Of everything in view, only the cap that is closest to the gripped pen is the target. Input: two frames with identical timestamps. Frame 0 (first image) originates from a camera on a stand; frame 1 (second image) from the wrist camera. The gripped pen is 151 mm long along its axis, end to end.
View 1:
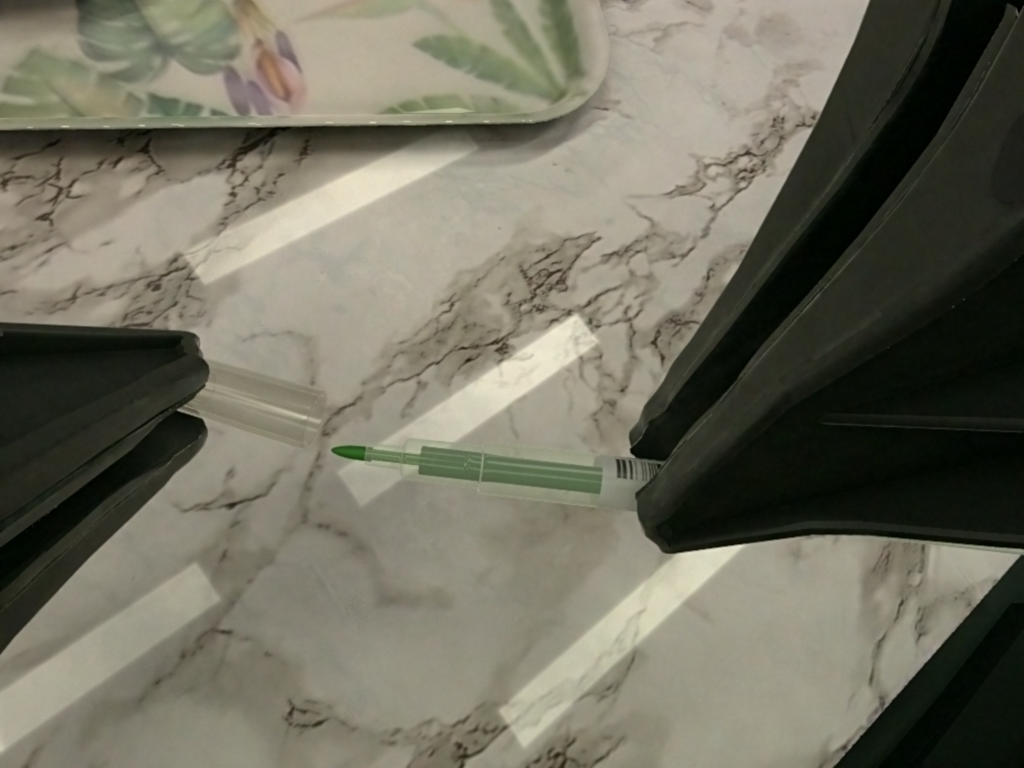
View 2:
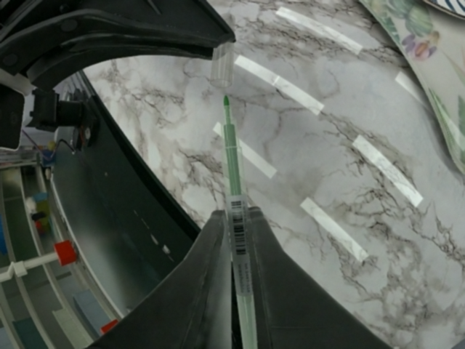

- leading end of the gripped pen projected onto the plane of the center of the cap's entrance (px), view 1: (318, 446)
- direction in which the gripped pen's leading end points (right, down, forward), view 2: [-0.10, -0.99, 0.05]
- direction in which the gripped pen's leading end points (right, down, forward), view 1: [-0.99, -0.12, -0.08]
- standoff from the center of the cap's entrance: 2.4 mm
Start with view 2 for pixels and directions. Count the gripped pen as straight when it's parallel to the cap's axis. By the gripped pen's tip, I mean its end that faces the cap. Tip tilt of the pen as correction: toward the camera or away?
As correction, the tip should be tilted 5.0° toward the camera.
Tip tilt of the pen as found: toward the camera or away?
As found, the tip is tilted 5.0° away from the camera.
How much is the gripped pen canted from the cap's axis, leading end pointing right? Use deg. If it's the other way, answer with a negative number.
-8.6
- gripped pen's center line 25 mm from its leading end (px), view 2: (230, 144)
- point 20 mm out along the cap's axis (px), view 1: (429, 453)
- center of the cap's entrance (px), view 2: (221, 83)
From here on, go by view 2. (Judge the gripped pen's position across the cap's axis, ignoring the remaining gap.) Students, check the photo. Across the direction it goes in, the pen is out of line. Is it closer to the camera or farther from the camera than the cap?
Farther
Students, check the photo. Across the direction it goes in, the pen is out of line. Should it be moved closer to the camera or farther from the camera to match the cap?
Closer
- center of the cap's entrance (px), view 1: (315, 420)
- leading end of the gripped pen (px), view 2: (225, 95)
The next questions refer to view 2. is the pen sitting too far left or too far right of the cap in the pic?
too far right
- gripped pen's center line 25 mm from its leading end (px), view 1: (470, 465)
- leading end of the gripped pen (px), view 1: (330, 449)
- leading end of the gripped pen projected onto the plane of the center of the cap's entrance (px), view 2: (225, 90)
